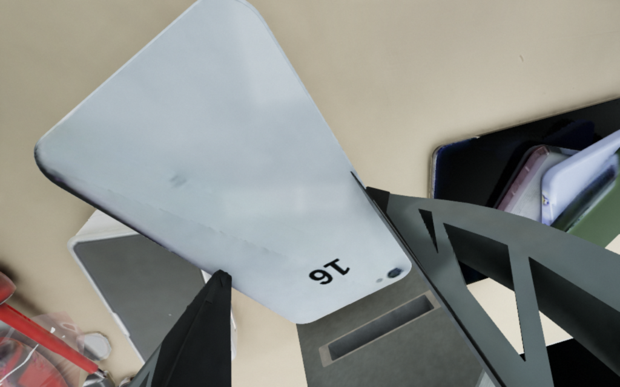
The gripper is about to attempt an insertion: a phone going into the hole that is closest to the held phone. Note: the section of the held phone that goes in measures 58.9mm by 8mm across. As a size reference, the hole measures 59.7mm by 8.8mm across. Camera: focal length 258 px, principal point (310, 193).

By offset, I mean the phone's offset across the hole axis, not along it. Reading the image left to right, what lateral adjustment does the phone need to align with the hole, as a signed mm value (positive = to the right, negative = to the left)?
+1.2 mm
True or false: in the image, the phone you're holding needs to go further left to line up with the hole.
False
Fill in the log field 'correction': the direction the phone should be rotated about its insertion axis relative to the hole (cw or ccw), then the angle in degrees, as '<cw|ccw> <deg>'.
ccw 6
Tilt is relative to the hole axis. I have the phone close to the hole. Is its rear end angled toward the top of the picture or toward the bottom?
Bottom
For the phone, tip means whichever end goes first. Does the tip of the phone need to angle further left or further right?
Further left
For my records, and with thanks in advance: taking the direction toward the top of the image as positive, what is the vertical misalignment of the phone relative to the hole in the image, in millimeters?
-1.1 mm
